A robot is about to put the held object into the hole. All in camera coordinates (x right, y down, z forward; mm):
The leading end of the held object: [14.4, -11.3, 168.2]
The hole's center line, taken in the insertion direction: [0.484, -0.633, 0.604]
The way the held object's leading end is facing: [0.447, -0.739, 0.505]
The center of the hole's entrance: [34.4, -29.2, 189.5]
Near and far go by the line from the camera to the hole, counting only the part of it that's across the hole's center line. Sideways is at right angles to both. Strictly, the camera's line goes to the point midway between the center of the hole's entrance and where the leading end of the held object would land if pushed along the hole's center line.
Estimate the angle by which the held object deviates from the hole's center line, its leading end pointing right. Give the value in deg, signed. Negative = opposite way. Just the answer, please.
-4.9

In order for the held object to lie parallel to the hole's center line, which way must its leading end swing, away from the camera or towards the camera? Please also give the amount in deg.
away, 7.0 degrees

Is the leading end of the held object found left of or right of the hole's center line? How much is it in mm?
left, 5.0 mm

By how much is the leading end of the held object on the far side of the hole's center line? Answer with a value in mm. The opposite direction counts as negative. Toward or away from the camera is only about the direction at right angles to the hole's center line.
-1.3
